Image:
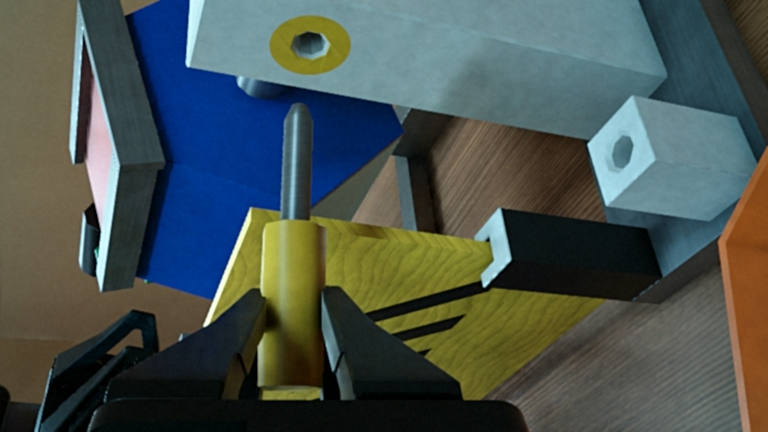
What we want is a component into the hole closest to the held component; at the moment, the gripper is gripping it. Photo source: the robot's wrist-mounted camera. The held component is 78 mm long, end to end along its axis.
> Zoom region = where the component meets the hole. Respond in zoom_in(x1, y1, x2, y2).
zoom_in(220, 0, 540, 320)
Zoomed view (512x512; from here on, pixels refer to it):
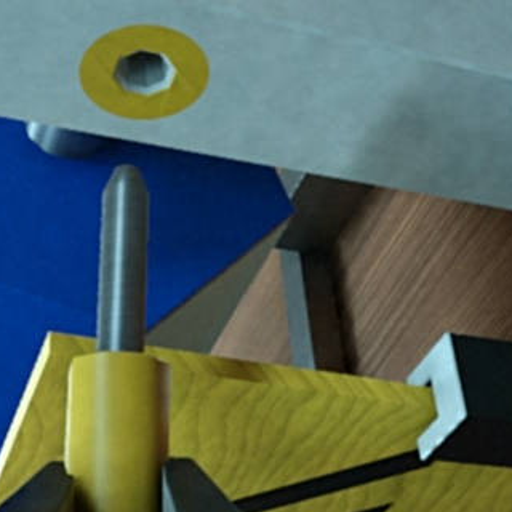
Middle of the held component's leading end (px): (127, 168)
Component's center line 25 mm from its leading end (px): (122, 302)
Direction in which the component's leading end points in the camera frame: [0.00, -0.95, 0.31]
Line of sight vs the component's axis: 64 degrees

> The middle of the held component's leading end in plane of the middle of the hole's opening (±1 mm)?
No
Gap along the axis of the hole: 34.9 mm
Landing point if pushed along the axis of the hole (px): (121, 31)
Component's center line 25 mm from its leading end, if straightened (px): (132, 283)

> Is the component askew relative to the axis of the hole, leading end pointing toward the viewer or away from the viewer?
Toward

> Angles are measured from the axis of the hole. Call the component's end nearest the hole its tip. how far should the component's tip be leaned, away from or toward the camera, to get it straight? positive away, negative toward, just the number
+15°

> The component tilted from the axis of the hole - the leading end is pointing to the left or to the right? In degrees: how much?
4 degrees right

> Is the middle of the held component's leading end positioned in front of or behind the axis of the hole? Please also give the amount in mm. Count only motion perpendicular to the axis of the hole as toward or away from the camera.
11.4 mm in front
